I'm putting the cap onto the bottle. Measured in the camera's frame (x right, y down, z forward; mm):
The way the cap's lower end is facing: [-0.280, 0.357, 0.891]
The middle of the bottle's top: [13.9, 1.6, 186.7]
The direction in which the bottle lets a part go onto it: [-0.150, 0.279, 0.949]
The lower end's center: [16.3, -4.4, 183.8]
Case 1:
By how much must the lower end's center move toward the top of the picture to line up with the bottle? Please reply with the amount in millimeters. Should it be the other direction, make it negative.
-5.0
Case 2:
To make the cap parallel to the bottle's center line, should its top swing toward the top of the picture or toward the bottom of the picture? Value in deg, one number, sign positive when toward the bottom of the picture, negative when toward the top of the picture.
+5
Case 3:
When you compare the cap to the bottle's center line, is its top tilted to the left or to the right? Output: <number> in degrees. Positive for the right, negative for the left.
+8
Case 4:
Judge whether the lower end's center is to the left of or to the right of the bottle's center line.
Right
